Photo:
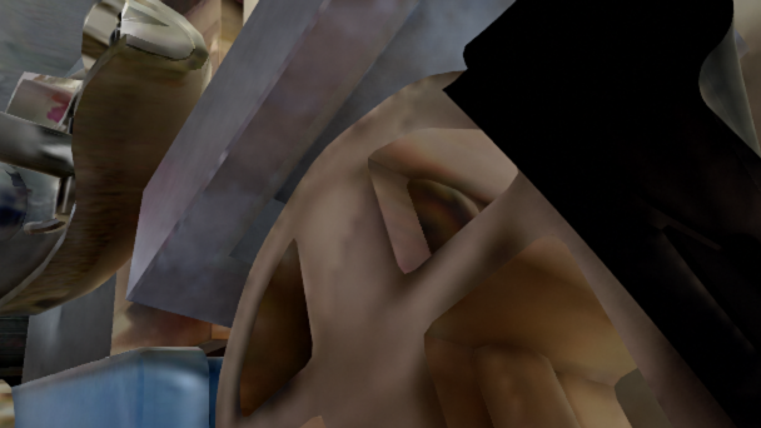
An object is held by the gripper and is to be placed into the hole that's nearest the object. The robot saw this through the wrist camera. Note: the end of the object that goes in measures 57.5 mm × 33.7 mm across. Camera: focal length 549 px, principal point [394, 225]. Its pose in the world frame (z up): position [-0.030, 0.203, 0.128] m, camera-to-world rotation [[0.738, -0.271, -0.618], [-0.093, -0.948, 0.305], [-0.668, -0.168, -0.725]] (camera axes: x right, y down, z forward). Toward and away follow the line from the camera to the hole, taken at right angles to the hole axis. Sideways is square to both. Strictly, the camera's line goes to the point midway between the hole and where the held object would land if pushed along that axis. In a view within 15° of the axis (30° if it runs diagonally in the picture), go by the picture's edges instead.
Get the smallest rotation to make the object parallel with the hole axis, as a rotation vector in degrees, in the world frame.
[-4, -1, 5]
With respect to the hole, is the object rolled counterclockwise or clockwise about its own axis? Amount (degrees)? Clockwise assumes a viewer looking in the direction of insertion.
Clockwise, 1°
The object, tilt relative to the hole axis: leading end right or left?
Right
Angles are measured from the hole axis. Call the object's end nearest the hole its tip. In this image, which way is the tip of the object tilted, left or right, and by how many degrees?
Right, 2 degrees
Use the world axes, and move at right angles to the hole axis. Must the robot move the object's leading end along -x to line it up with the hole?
No
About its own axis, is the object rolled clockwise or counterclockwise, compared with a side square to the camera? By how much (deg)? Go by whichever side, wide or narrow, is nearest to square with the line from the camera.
Counterclockwise, 34°
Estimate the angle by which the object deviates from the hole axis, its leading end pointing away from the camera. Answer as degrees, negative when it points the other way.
-6
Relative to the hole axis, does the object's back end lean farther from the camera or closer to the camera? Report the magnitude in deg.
Farther, 6°
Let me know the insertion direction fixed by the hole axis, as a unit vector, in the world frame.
[-0.45, 0.85, -0.26]
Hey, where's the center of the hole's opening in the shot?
[429, 167]
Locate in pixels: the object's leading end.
[410, 198]
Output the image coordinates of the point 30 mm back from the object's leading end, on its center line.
[475, 378]
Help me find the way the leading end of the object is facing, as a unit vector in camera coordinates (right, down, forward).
[-0.23, -0.72, 0.65]
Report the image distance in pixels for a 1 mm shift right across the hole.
6.3
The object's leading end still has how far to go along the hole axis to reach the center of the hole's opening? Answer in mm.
5.6 mm
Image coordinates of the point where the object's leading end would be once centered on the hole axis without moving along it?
[439, 188]
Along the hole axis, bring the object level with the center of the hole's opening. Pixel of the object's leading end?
[401, 177]
